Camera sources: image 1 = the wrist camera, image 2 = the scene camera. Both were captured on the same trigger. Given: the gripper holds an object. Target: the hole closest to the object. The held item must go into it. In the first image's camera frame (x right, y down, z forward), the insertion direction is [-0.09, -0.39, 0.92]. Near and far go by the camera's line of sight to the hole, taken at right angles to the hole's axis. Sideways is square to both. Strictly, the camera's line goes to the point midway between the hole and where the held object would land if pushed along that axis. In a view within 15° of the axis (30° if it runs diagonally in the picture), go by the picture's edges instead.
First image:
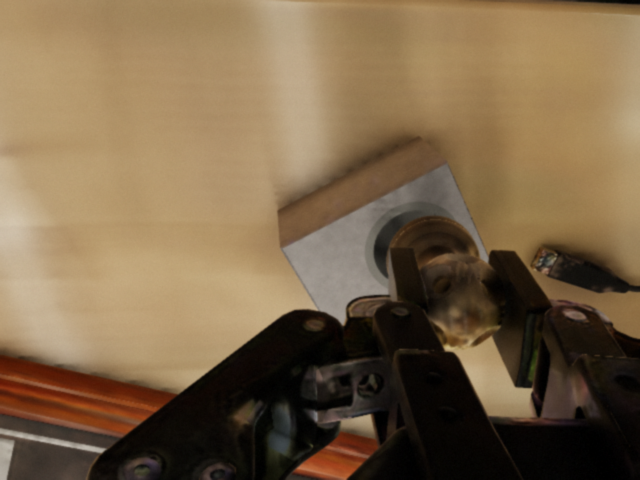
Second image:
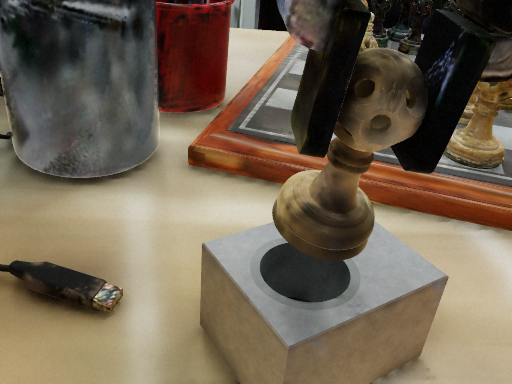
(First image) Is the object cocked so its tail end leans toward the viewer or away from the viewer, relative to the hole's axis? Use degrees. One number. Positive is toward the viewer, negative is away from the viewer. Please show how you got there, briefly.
If it were straight, the object would be seen about 30° from end-on
It's seen about 17° from end-on
Its tail end leans 30 - 17 = 13° toward the viewer, so its leading end points away from the viewer
Final answer: 13

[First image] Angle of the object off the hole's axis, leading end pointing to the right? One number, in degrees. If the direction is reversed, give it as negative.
1

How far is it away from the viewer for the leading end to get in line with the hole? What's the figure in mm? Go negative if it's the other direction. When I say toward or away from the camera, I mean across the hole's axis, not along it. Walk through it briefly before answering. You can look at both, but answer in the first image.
The first image: leading end at (431, 260), hole at (413, 248)
The second image: leading end at (320, 222), hole at (305, 269)
Let g be the gap along the axis, d the offset away from the first image's camera, and s the offset to the right in the first image
s ≈ 3.3 mm
In the first image it looks 6.4 mm out along the axis: 0.47 g + 0.88 d - 0.01 s = 6.4
In the second image it looks 15.4 mm out along the axis: 0.77 g + 0.43 d - 0.47 s = 15.4
Solving: g = 25.6 mm, d = -6.3 mm
Final answer: 6.3

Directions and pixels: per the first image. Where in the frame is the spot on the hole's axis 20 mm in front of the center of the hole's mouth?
(427, 271)

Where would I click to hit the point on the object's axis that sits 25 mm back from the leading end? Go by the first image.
(443, 280)

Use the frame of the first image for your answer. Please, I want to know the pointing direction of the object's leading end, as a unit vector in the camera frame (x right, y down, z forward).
[0.04, -0.21, 0.98]

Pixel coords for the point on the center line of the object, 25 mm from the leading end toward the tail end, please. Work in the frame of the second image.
(347, 161)

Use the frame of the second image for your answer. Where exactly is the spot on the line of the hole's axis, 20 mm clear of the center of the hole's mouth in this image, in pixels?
(312, 223)

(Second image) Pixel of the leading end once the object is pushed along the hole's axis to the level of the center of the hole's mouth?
(309, 283)

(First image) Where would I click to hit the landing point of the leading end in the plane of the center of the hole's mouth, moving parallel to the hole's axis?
(413, 232)
